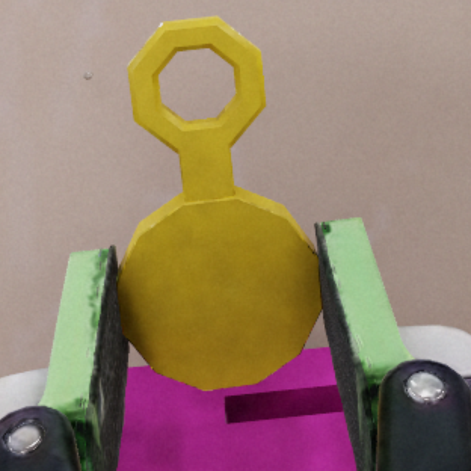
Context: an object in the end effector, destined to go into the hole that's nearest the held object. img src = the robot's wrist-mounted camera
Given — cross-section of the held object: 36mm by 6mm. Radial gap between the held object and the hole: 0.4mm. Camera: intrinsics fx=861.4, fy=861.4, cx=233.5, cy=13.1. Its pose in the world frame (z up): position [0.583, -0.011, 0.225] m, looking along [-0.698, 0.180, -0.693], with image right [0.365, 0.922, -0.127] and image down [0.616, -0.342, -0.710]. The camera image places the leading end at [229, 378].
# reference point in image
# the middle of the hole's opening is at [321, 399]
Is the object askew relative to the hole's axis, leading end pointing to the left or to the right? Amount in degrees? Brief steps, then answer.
Leading end at [229, 378]
50 mm back along its center line: [200, 118]
If it were straight, that would be at [204, 138]
The difference has a component of 4.7 px to the left
At about 5.91 px/mm, that's 4.7 / 5.91 = 0.8 mm
Its back end leans asin(0.8 / 50) = 1° that way, so its leading end points to the right
Answer: 1 degree right

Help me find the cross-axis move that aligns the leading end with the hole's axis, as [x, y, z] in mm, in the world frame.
[4.2, 16.2, -1.5]

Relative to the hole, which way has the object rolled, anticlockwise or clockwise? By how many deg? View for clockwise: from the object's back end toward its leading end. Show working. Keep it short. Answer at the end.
Across its leading end, its midline runs from [189, 384] to [269, 373]
Matched to the hole, that would run from [189, 383] to [269, 374]
So it's rolled about 2° anticlockwise
Answer: 2 degrees anticlockwise

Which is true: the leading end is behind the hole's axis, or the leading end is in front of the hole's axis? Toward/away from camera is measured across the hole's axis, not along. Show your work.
Leading end at [229, 378], hole at [321, 399]
Gap along the axis ≈ 7.9 mm
Pushed straight in, it lands at [233, 412]
Its miss has a component of 5.7 px toward the viewer
Scale that way ≈ 4.12 px/mm
Offset = 5.7 / 4.12 = 1.4 mm
Answer: In front

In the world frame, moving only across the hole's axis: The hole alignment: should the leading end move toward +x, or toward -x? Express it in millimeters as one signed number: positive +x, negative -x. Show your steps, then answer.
Move to the right ≈ 16.7 mm, along [0.32, 0.95, -0.06]
Move away from the viewer ≈ 1.4 mm, along [-0.87, 0.27, -0.40]
x: 16.7 × 0.32 + 1.4 × -0.87 = 4.1 mm
Answer: 4.1

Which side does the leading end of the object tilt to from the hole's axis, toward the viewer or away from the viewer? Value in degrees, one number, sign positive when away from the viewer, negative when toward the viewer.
-10

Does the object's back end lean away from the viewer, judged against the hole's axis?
Yes

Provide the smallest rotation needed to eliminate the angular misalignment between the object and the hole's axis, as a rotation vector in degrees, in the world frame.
[3, 10, -1]

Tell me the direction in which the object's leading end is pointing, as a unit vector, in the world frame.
[0.52, -0.21, -0.83]

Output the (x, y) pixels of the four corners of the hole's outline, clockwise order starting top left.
[223, 396], [413, 376], [422, 403], [225, 424]

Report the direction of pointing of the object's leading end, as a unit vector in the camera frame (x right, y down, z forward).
[0.10, 0.98, 0.17]

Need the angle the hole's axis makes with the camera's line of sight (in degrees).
45

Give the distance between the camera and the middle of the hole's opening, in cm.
17.9 cm

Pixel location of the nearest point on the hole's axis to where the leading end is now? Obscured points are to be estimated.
[319, 366]
